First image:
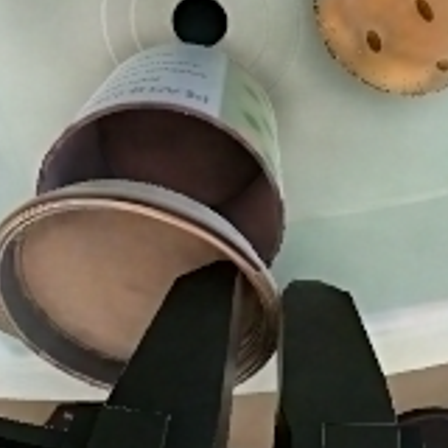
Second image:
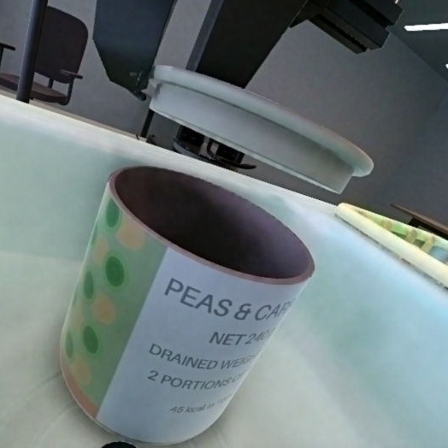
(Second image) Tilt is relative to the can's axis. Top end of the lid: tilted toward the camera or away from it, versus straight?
Away
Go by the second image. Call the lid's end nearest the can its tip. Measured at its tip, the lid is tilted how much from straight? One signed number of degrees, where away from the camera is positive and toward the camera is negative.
-6°
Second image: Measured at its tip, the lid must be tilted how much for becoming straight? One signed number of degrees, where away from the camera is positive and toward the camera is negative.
+6°
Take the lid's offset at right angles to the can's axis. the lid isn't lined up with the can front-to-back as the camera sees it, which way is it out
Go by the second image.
back, away from the camera
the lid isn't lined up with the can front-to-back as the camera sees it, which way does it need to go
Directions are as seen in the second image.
forward, toward the camera
